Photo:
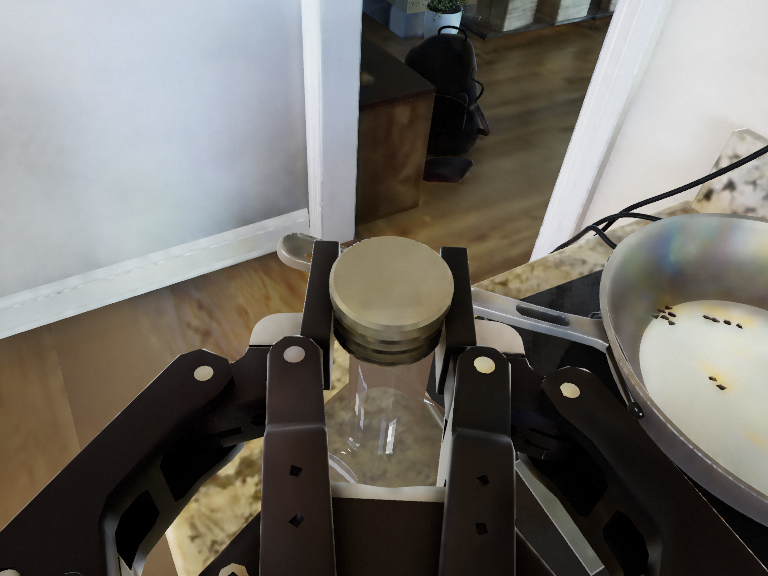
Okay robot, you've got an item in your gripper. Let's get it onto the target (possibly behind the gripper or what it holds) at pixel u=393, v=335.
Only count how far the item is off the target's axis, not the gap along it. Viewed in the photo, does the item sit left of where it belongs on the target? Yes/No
Yes

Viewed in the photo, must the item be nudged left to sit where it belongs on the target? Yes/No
No

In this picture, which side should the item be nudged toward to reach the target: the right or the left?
It should be nudged toward the right.

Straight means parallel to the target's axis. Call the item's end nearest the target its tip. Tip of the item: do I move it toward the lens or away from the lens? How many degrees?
Toward the lens, 5°

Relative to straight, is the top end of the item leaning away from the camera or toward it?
It leans 5 degrees toward the camera.

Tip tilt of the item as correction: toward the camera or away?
As correction, the tip should be tilted 5° toward the camera.

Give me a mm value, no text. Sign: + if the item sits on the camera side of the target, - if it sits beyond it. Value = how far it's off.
4
